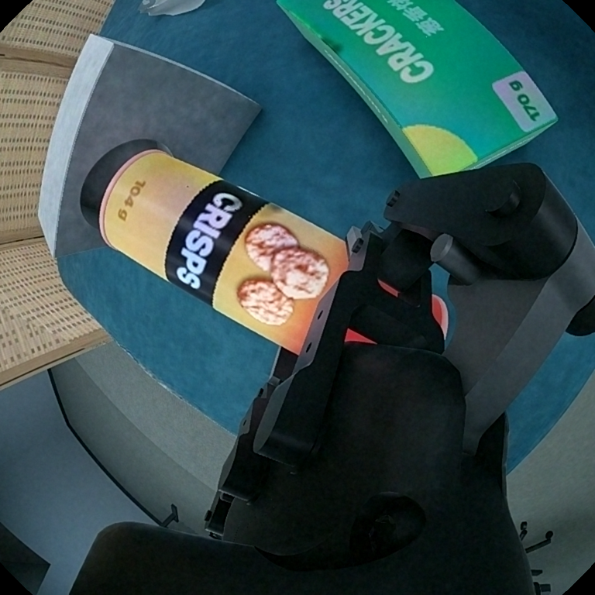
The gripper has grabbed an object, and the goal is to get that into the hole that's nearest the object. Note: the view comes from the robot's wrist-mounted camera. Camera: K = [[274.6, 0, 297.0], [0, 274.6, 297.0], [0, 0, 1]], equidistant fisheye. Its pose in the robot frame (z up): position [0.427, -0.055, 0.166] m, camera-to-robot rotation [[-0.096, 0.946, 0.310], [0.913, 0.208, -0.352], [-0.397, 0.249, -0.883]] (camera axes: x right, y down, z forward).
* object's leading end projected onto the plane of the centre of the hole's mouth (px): [130, 188]
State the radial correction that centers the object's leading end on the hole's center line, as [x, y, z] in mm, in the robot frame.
[0.0, 0.0, 0.3]
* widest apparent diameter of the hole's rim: 109 px
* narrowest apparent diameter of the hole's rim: 74 px
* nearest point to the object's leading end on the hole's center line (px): [139, 200]
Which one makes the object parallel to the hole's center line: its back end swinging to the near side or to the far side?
near side
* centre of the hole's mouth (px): [129, 188]
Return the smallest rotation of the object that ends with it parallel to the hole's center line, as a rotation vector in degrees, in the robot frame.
[12, -8, -12]
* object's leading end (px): [139, 200]
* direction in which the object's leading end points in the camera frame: [-0.88, -0.48, -0.03]
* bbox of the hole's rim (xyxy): [80, 139, 174, 231]
